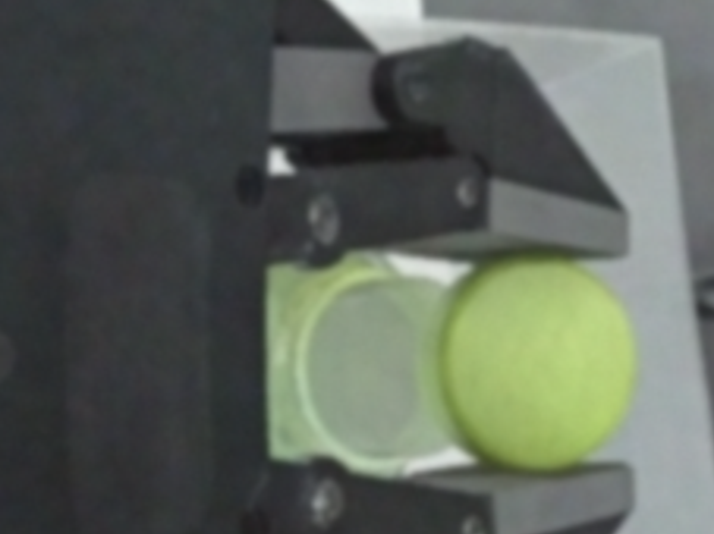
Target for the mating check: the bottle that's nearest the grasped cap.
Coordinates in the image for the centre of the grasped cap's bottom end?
(515, 363)

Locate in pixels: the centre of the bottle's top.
(418, 367)

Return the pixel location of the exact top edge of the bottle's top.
(414, 274)

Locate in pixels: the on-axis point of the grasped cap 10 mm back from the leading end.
(537, 362)

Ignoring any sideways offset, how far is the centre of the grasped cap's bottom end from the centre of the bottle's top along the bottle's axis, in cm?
0.80 cm

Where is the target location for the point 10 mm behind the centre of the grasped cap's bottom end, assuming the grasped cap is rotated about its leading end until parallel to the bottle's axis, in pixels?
(559, 360)

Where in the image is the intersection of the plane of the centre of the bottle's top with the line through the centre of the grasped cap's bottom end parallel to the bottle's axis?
(482, 365)

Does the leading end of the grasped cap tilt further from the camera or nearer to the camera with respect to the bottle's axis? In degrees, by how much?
21° further

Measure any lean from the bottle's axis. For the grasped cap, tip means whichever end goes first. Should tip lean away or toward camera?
toward

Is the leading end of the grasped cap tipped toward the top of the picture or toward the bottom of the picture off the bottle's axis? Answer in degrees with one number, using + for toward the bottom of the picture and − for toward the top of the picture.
0

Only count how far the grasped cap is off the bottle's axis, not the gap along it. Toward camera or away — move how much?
11.9 mm toward the camera.

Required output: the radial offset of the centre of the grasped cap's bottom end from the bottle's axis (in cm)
1.19
